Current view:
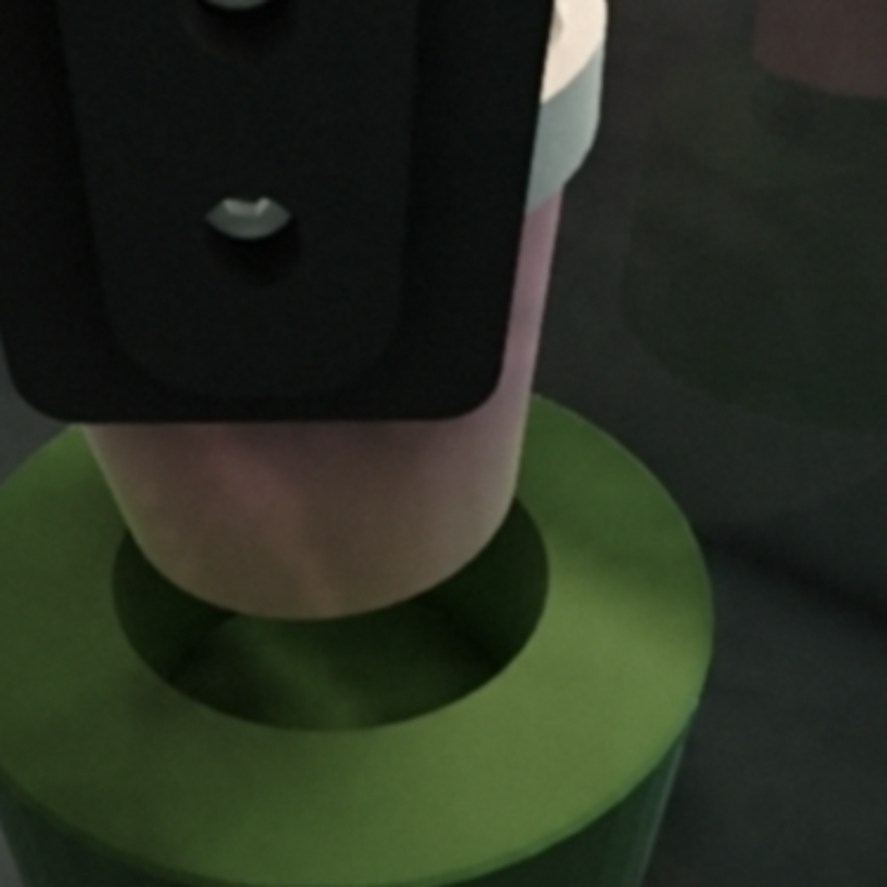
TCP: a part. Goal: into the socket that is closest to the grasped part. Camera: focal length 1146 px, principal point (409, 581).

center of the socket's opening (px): (332, 560)
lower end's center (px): (320, 470)
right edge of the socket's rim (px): (547, 553)
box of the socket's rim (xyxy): [112, 429, 548, 731]
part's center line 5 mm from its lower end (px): (315, 437)
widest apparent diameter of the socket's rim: 437 px
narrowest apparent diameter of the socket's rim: 301 px
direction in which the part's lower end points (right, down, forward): [0.05, 0.67, 0.74]
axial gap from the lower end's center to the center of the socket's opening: 9.5 mm
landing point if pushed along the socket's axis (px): (323, 533)
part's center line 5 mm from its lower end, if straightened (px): (319, 435)
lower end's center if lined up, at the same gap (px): (330, 497)
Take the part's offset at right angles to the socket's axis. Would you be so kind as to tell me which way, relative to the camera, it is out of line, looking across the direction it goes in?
Away from the camera
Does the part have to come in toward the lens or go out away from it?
in
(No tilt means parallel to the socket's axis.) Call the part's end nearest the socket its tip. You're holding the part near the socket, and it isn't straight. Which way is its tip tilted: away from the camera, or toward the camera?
away
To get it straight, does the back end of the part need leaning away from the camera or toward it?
Away from the camera
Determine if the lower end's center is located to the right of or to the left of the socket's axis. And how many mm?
left, 1.0 mm
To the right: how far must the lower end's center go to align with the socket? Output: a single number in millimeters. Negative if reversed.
1.0
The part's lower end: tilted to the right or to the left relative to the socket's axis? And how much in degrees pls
right, 4.4°
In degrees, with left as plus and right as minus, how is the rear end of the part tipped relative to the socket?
+4.4°
